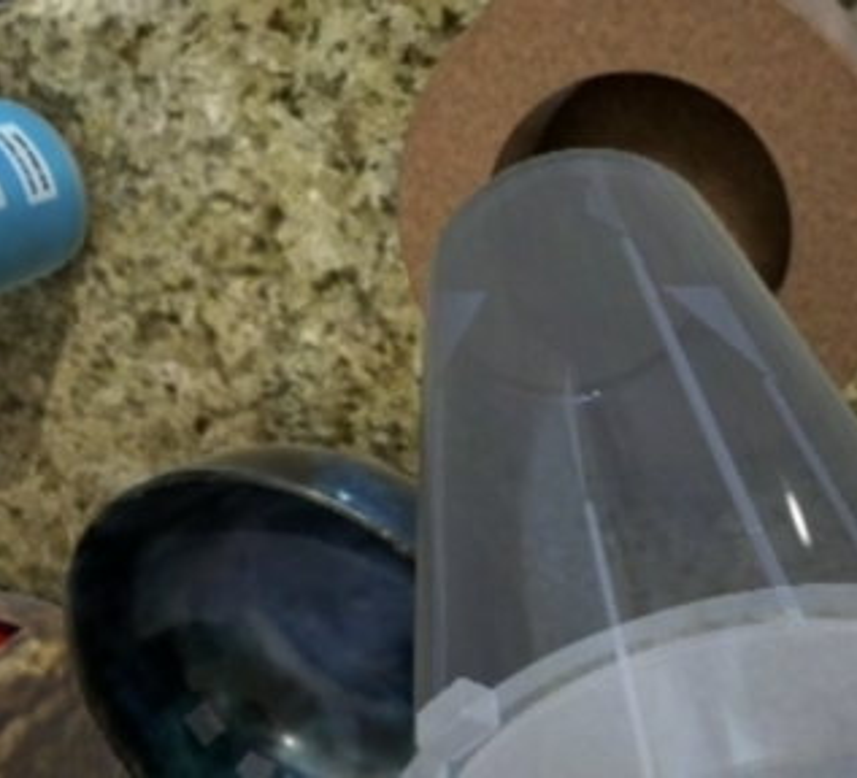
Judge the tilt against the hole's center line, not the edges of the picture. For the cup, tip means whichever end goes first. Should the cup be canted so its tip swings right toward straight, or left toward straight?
Right

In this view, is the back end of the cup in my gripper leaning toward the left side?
No

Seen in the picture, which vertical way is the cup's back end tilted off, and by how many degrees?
Down, 16°

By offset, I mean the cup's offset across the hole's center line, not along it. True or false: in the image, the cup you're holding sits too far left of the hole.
True

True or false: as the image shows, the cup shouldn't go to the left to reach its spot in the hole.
True

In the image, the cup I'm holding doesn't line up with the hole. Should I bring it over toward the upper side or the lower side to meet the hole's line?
upper
